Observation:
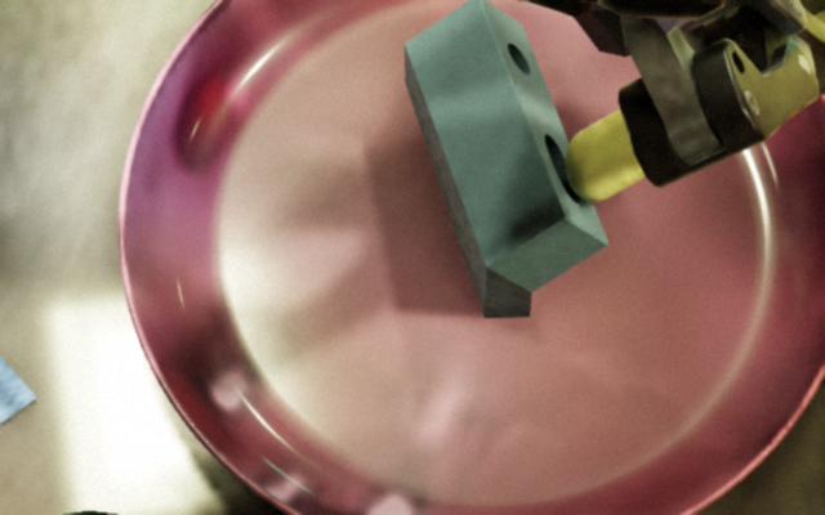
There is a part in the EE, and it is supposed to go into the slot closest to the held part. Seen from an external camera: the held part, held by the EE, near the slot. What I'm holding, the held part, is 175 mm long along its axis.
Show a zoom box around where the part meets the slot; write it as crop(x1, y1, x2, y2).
crop(500, 90, 680, 270)
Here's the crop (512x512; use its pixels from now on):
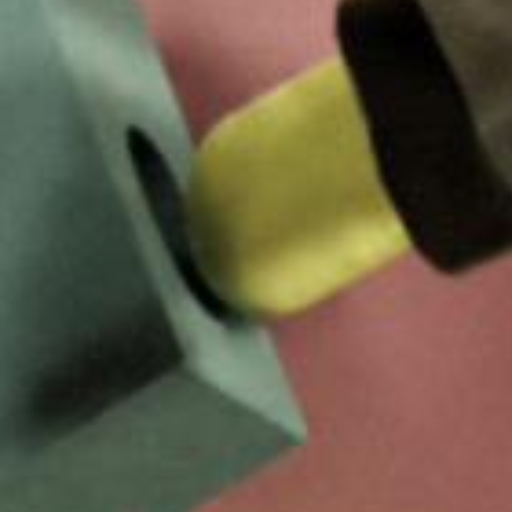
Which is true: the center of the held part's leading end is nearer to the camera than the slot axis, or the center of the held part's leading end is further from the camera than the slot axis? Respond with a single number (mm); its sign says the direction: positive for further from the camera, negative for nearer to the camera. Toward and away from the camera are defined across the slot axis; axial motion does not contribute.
-1.9
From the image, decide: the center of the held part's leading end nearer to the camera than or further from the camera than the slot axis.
nearer
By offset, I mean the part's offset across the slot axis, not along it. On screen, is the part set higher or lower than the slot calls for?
lower
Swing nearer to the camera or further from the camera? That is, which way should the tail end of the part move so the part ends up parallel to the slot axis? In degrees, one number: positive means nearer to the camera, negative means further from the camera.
-6.2
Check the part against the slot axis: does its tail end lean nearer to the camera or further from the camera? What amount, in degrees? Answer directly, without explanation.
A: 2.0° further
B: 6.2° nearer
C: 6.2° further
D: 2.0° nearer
B
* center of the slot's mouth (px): (175, 223)
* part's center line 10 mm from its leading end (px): (285, 200)
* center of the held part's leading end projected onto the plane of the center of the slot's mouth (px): (188, 255)
